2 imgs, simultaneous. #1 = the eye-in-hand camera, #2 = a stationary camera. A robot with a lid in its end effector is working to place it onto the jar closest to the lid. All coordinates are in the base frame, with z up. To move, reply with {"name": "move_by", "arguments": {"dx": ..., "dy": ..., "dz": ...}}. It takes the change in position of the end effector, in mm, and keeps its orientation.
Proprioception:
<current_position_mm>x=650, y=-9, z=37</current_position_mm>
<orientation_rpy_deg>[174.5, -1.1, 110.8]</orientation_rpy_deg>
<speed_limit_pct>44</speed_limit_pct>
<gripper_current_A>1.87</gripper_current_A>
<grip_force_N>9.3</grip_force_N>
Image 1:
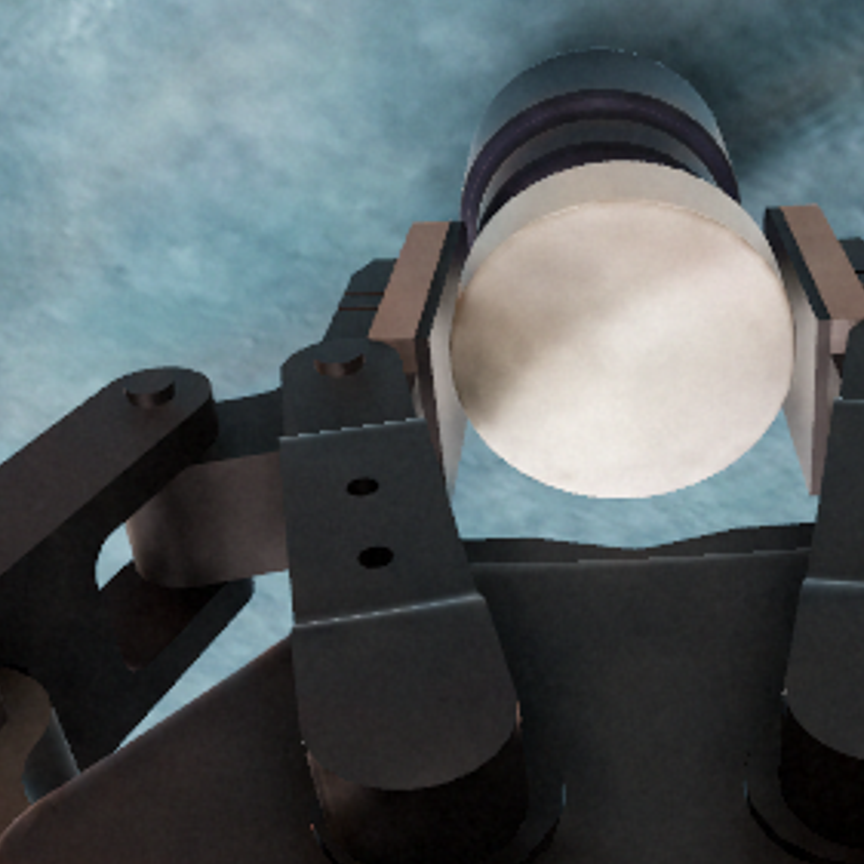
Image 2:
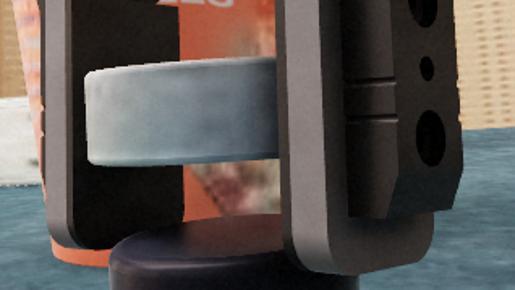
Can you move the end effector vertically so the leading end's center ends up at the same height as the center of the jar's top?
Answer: {"name": "move_by", "arguments": {"dx": 0, "dy": 0, "dz": -11}}
